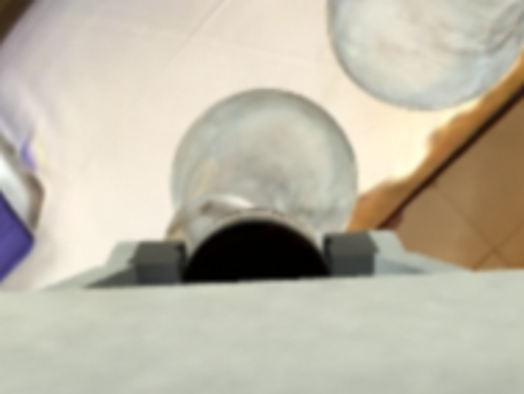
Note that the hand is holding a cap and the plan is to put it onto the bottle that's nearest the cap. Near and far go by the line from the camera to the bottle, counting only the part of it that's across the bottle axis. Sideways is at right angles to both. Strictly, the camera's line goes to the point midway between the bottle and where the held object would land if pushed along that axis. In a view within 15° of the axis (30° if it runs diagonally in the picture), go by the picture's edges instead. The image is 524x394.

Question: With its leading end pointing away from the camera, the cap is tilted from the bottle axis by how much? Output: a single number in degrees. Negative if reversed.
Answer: +2
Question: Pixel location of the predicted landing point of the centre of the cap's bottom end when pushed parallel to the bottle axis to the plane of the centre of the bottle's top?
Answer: (258, 270)
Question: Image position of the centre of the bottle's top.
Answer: (211, 262)
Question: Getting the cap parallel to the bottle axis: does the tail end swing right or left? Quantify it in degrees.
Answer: left, 5 degrees
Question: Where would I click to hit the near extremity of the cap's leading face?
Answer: (287, 214)
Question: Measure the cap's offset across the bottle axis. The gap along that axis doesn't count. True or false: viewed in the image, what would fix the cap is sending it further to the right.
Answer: False
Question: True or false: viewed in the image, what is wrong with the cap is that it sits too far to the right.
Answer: True
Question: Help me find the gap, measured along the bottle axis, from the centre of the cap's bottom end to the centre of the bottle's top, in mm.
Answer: 5 mm
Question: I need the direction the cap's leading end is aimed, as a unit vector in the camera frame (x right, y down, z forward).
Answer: [-0.01, -0.24, 0.97]
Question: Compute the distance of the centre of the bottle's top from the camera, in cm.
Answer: 15.2 cm
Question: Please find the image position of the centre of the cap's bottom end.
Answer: (256, 276)
